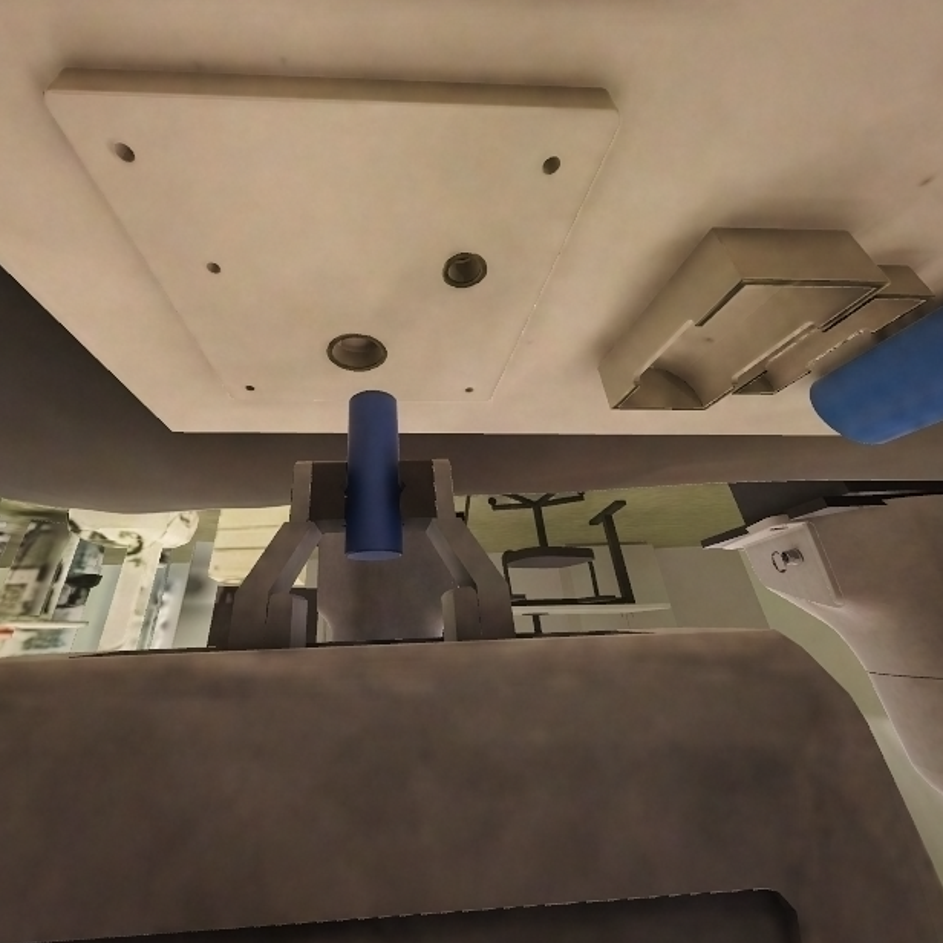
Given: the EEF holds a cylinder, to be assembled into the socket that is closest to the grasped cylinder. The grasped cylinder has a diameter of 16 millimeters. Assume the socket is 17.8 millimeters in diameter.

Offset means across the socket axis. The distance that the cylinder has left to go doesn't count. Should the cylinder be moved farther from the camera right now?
Yes

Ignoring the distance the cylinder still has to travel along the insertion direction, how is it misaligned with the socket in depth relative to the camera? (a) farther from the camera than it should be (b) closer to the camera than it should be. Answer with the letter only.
b

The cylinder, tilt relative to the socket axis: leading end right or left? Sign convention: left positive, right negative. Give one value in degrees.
1
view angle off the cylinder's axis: 59 deg
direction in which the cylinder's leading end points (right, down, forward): [-0.04, -0.88, 0.47]
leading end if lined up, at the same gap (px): (355, 404)
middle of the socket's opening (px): (357, 353)
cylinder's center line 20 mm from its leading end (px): (373, 458)
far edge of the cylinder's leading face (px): (372, 413)
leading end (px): (372, 402)
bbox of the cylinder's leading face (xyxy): [348, 389, 397, 413]
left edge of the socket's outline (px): (332, 352)
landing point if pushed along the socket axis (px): (373, 351)
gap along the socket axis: 21.0 mm
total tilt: 1 deg
